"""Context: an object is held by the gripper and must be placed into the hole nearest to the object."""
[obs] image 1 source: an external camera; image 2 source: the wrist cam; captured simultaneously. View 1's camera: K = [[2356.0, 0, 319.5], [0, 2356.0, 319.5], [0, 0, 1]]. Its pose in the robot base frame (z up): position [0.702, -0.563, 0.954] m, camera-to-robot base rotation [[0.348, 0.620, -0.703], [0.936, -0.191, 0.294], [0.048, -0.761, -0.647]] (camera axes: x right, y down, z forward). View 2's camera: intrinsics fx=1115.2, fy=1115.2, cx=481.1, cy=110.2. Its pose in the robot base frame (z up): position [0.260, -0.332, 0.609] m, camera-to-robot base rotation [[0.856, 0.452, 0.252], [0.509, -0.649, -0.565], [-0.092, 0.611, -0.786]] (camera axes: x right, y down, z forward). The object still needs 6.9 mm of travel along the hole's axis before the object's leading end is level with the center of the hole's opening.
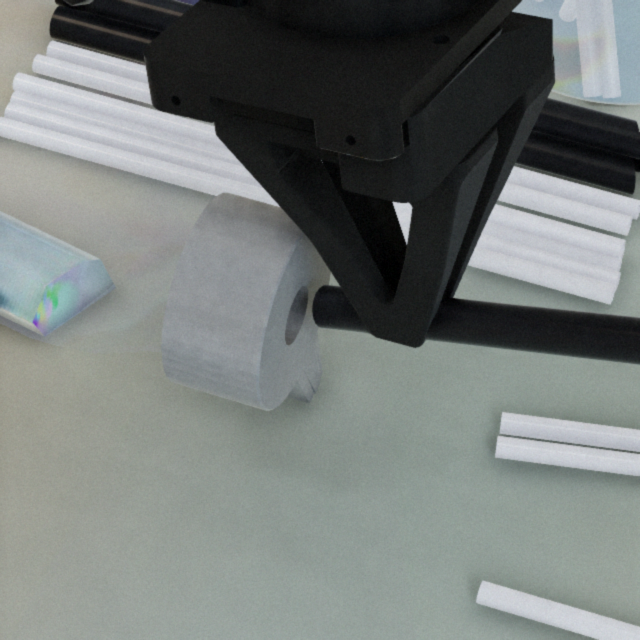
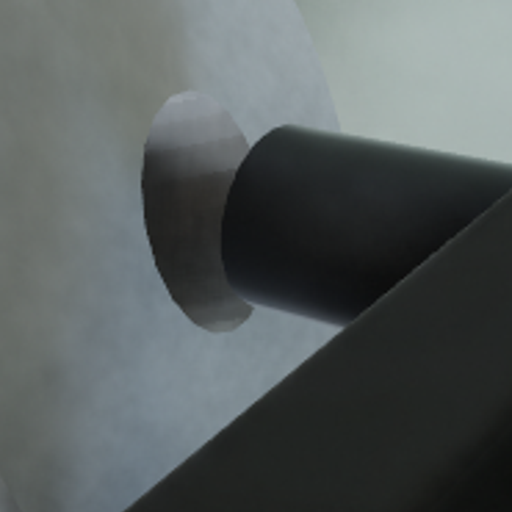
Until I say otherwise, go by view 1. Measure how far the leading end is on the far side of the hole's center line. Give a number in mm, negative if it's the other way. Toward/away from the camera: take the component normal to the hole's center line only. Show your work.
View 1: leading end at [324, 306], hole at [296, 315]
View 2: leading end at [279, 214], hole at [211, 210]
Let g be the gap along the axis, d the offset away from view 1's camera, and s the offset downward in view 1
s ≈ -4.2 mm
In view 1 it looks 6.3 mm out along the axis: 0.97 g + 0.26 d = 6.3
In view 2 it looks 1.0 mm across the axis (down is positive): -1.0 d + 0.06 s = 1.0
Solving: g = 6.8 mm, d = -1.3 mm
Answer: -1.3
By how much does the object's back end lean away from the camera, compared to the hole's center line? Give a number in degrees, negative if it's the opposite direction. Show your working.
If it were straight, the object would be seen about 76° from end-on
It's seen about 57° from end-on
Its back end leans 76 - 57 = 19° nearer to the camera, so its leading end points further from the camera
Answer: -19
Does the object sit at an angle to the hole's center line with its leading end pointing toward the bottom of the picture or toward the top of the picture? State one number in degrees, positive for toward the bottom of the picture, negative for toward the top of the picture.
8
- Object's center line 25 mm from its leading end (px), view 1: [406, 315]
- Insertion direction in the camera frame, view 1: [-0.93, -0.27, 0.25]
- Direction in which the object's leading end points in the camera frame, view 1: [-0.83, -0.09, 0.55]
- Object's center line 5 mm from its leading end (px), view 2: [348, 230]
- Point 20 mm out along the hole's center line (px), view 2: [496, 158]
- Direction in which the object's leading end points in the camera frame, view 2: [-0.90, -0.15, 0.41]
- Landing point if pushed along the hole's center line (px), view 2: [180, 232]
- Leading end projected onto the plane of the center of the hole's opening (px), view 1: [300, 299]
